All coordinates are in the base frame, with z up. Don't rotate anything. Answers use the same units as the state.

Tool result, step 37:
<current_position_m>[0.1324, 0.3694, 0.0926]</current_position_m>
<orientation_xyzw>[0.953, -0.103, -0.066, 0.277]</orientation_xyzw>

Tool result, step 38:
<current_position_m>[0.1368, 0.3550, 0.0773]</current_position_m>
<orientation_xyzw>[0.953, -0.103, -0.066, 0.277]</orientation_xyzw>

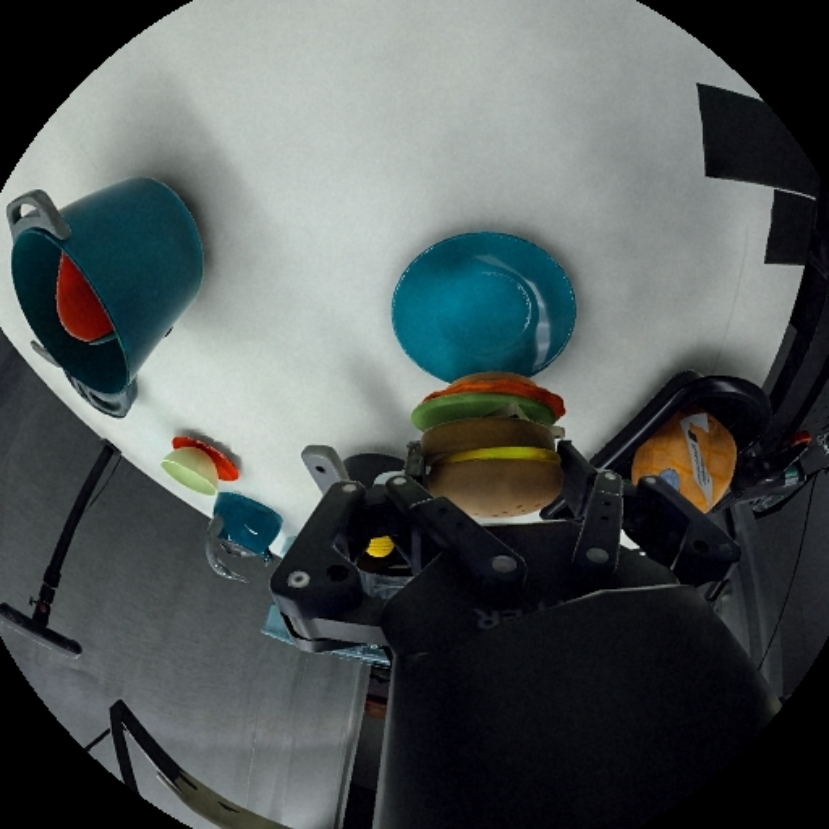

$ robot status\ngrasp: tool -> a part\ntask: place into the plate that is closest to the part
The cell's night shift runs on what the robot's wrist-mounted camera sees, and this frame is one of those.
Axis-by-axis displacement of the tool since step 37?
[0.0044, -0.0144, -0.0153]
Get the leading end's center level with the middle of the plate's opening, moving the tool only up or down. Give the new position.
[0.1368, 0.3550, 0.0556]
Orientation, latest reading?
[0.953, -0.103, -0.066, 0.277]
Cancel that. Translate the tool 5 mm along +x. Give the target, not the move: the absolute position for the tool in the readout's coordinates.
[0.1418, 0.3550, 0.0773]
